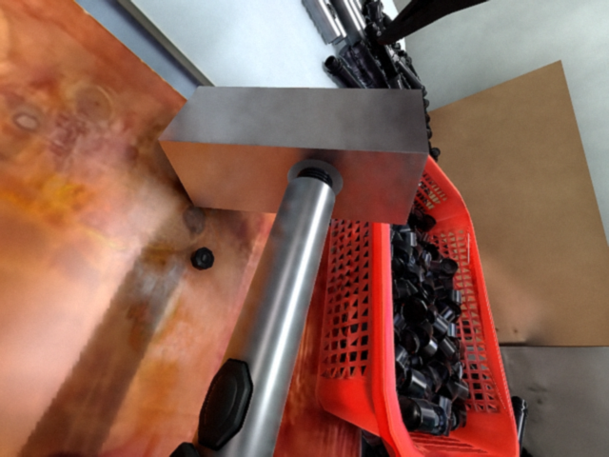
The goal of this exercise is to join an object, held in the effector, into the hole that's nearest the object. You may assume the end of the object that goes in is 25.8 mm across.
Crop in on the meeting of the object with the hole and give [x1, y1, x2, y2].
[100, 100, 420, 420]
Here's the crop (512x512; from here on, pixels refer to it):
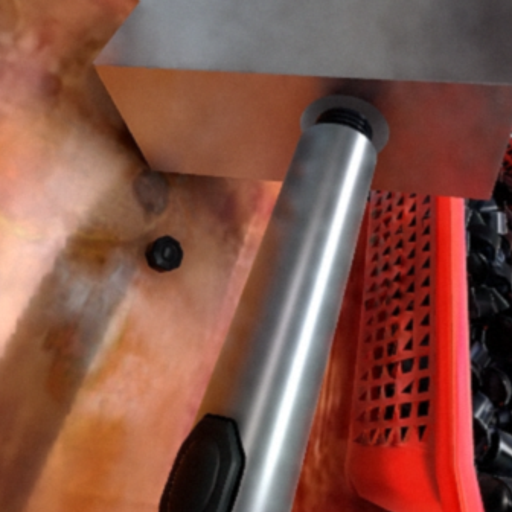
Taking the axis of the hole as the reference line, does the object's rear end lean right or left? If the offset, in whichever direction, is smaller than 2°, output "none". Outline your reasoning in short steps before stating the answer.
Leading end at [345, 125]
50 mm back along its center line: [305, 256]
If it were straight, that would be at [317, 253]
The difference has a component of 11.3 px left
At about 3.66 px/mm, that's 11.3 / 3.66 = 3.1 mm
Its rear end leans asin(3.1 / 50) = 4° that way, so its leading end points right
=> left
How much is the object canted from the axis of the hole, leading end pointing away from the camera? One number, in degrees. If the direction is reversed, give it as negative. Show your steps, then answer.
If it were straight, the object would be seen about 44° from end-on
It's seen about 48° from end-on
Its rear end leans 48 - 44 = 4° farther from the camera, so its leading end points closer to the camera
=> -4
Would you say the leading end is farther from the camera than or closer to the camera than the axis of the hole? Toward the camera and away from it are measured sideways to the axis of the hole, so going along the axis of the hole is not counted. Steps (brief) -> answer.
Leading end at [345, 125], hole at [344, 130]
Gap along the axis ≈ 3.0 mm
Pushed straight in, it lands at [346, 119]
Its miss has a component of 11.0 px closer to the camera
Scale that way ≈ 2.14 px/mm
Offset = 11.0 / 2.14 = 5.1 mm
=> closer
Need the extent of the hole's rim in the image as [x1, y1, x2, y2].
[300, 94, 389, 161]
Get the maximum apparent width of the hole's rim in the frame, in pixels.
90 px
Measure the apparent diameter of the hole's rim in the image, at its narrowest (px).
65 px
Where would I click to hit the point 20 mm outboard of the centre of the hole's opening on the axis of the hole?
[334, 173]
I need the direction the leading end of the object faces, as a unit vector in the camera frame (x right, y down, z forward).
[0.24, -0.81, 0.53]
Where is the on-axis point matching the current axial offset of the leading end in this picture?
[342, 136]
